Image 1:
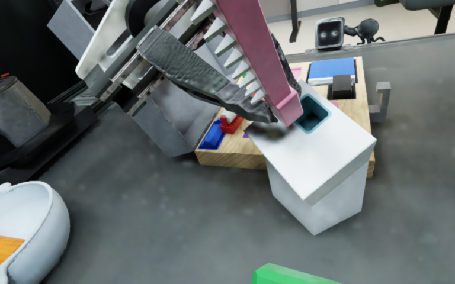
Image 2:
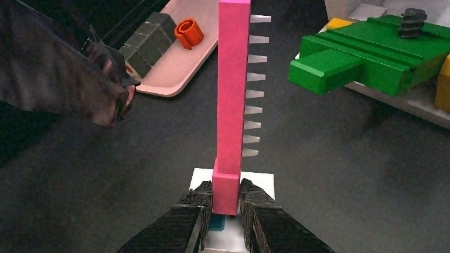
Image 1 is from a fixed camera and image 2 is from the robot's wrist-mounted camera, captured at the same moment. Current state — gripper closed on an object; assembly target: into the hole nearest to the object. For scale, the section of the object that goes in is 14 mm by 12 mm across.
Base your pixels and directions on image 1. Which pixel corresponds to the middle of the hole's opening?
(307, 113)
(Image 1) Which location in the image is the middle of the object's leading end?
(287, 112)
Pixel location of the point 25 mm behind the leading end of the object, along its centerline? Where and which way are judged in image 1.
(277, 90)
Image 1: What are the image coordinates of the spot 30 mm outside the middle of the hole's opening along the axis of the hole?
(299, 87)
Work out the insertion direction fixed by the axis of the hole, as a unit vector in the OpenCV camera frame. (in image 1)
[0.41, 0.30, 0.86]
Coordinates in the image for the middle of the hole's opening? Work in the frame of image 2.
(208, 213)
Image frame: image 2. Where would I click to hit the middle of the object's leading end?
(226, 204)
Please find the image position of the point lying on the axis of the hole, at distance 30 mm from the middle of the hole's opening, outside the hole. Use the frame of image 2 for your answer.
(207, 169)
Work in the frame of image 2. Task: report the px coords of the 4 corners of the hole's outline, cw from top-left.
(195, 199), (224, 202), (221, 229), (189, 226)
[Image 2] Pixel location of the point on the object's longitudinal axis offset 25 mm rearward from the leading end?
(227, 164)
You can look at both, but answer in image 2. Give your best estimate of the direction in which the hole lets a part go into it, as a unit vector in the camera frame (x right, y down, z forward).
[-0.02, 0.83, 0.56]
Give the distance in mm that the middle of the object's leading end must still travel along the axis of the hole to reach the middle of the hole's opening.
11.6 mm
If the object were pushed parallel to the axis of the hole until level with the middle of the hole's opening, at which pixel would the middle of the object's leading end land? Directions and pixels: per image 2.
(225, 220)
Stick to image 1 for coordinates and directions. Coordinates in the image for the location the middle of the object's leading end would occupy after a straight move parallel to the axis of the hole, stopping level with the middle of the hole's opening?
(291, 120)
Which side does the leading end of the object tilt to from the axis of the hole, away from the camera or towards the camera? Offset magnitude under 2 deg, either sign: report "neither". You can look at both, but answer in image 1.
neither
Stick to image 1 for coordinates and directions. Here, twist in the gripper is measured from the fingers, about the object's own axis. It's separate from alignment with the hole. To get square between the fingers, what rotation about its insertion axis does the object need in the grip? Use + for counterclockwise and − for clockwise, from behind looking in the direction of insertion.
5°
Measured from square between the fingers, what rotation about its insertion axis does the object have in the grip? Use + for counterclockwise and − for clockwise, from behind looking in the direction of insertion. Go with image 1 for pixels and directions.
-5°
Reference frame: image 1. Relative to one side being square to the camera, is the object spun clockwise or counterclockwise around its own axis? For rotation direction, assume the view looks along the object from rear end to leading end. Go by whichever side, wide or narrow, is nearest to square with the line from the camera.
Counterclockwise
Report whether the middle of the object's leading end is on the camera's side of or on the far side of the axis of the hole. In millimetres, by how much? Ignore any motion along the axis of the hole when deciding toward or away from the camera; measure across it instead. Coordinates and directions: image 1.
0.4 mm to the camera's side
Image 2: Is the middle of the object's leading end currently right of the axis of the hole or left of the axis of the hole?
Right
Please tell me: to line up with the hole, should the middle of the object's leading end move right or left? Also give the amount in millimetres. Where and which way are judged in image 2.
9.0 mm left
